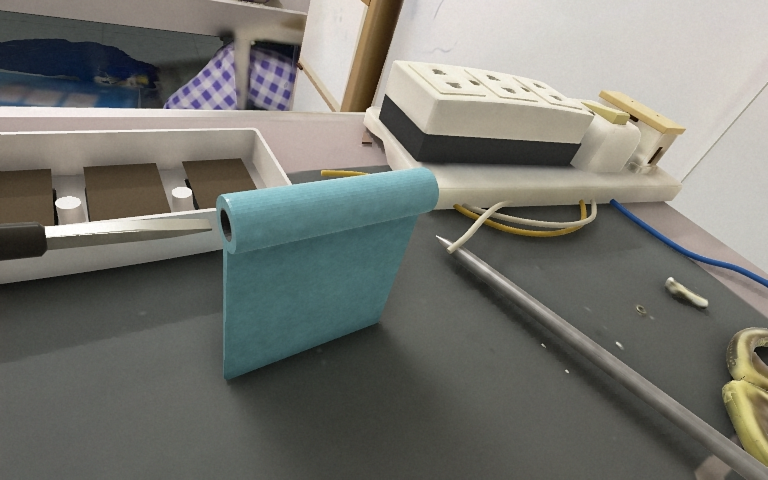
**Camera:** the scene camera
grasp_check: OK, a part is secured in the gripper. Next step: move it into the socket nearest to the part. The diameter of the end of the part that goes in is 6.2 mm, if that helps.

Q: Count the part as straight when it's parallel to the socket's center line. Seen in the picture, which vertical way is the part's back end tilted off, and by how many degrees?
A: Up, 5°
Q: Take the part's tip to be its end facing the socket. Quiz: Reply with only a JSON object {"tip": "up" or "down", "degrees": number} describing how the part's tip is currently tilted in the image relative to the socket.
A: {"tip": "down", "degrees": 5}
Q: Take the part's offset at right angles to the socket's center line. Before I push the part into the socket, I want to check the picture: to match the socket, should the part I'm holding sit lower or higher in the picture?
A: lower
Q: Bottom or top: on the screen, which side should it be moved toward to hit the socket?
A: bottom
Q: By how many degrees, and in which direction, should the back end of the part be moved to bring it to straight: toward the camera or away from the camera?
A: 3°, away from the camera
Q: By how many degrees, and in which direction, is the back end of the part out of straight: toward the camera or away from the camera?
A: 3°, toward the camera
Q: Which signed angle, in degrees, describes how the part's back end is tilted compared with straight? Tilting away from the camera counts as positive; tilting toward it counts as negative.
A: -3°
